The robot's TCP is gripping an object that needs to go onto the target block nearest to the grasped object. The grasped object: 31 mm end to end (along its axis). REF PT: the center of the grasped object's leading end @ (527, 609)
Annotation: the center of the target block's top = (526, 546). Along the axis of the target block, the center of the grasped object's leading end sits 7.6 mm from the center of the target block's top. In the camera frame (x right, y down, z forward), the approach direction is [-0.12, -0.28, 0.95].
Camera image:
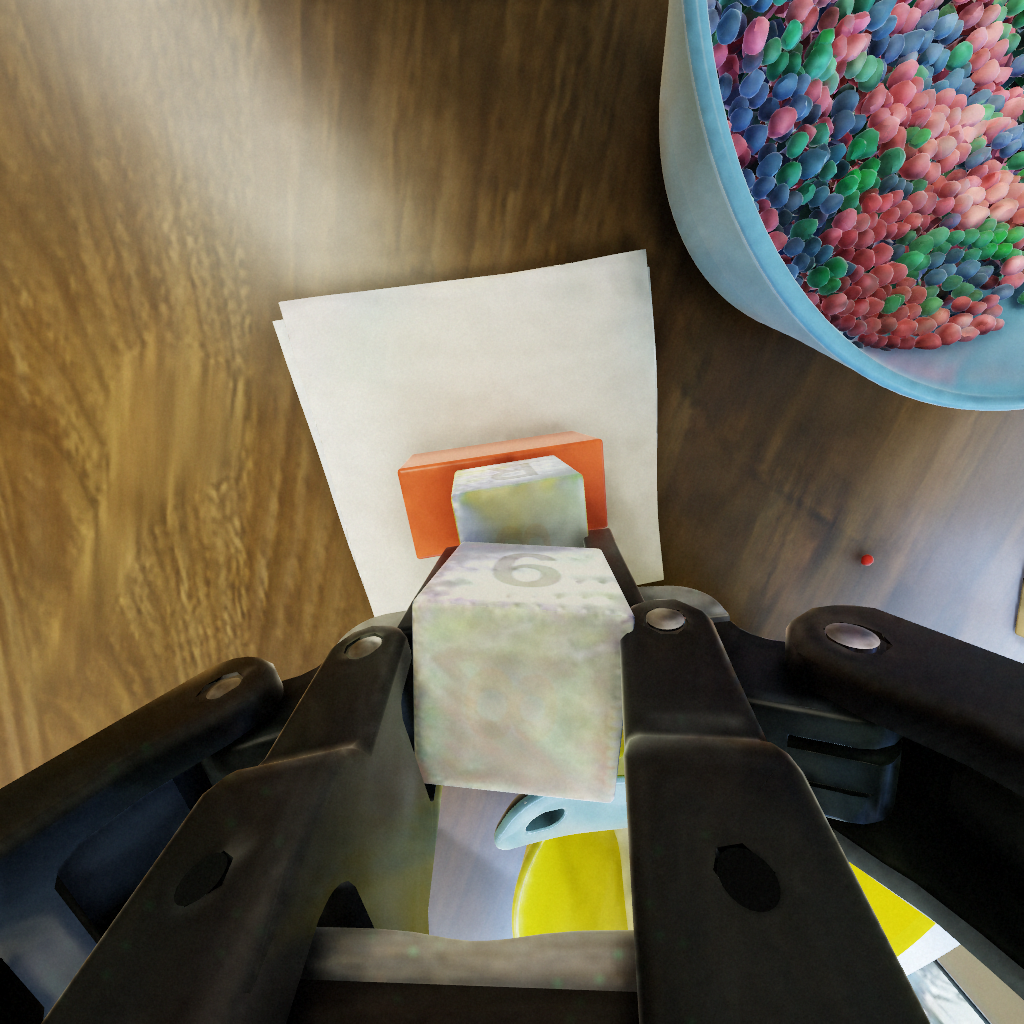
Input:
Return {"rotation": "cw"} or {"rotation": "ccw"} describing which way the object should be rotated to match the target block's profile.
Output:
{"rotation": "ccw"}
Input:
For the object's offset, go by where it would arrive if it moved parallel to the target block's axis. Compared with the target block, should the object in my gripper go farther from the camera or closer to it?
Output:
It should go closer to the camera.
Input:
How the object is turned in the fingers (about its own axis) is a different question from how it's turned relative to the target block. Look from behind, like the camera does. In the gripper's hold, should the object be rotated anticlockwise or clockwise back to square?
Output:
It should be rotated anticlockwise by 11 degrees.
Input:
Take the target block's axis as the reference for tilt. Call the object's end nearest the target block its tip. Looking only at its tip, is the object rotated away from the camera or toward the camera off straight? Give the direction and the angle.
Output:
Away from the camera, 9°
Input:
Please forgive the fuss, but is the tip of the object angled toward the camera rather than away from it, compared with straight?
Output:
No
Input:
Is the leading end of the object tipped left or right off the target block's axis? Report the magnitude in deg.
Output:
Right, 10°
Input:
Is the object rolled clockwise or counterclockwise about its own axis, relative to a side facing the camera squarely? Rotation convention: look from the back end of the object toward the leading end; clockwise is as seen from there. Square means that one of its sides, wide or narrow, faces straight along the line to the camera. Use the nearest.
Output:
Counterclockwise
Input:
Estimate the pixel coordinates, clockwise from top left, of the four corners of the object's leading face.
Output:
(460, 538), (602, 547), (590, 676), (459, 665)
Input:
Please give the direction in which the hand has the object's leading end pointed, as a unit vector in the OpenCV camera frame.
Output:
[0.09, -0.20, 0.98]
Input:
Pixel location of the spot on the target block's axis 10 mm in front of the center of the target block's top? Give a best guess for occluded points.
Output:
(534, 564)
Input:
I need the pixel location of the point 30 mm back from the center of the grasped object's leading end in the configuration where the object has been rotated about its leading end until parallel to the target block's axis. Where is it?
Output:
(560, 721)
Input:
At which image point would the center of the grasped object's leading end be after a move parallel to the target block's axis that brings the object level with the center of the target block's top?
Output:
(522, 592)
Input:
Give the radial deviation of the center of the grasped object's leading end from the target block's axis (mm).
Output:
11.5 mm
